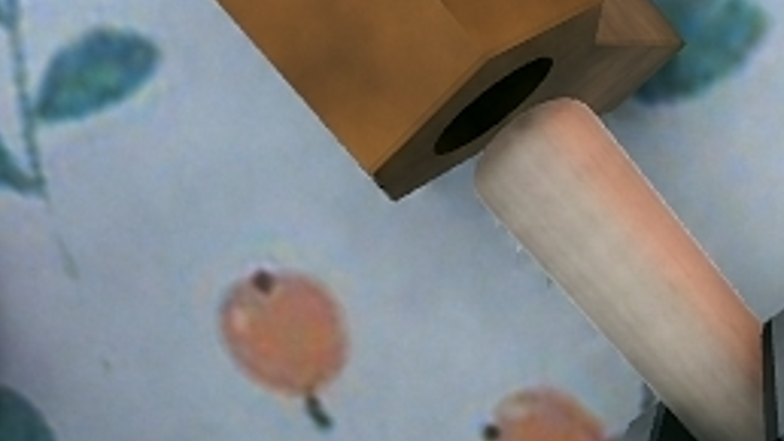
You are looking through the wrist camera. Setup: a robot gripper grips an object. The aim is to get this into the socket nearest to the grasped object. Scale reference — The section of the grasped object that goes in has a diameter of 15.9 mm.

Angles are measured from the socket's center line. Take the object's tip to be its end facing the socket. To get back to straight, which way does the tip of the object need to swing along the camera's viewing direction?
Away from the camera
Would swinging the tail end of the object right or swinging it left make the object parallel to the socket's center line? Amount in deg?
left, 1°
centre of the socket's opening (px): [494, 106]
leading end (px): [509, 124]
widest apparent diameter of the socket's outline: 151 px
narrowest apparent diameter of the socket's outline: 34 px
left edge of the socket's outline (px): [435, 154]
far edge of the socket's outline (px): [504, 118]
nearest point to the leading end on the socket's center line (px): [510, 126]
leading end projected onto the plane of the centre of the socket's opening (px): [492, 103]
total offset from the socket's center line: 1.7 mm
